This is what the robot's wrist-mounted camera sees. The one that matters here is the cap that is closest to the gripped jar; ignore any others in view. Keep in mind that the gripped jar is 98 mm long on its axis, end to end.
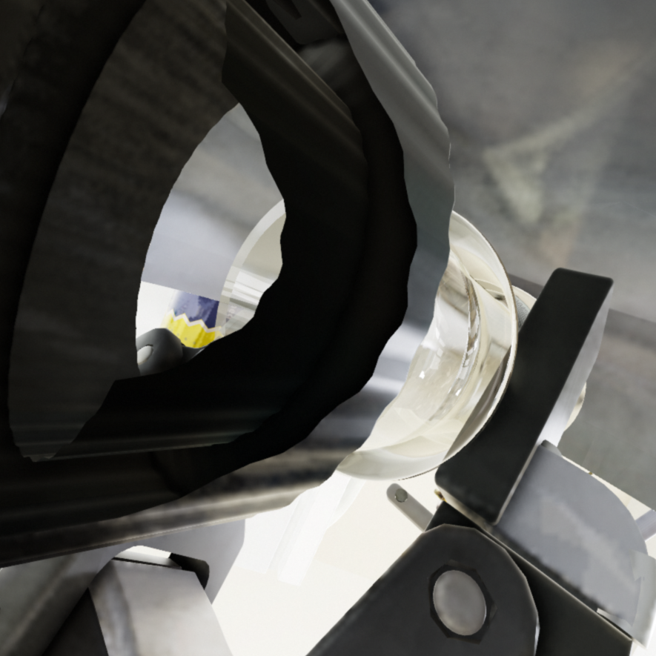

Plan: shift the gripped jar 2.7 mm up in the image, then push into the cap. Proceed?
Yes. It's already straight, so go ahead.
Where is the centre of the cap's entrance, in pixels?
(231, 257)
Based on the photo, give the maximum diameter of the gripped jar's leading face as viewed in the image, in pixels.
287 px
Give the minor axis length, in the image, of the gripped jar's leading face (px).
208 px
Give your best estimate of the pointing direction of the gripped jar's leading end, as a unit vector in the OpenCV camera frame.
[-0.62, -0.24, -0.75]
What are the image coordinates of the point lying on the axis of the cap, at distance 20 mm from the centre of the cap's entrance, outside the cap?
(352, 301)
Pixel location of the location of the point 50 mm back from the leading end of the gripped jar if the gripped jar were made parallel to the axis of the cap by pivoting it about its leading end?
(455, 351)
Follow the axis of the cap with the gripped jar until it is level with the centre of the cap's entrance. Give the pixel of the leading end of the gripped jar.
(222, 283)
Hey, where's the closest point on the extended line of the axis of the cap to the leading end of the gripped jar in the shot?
(305, 284)
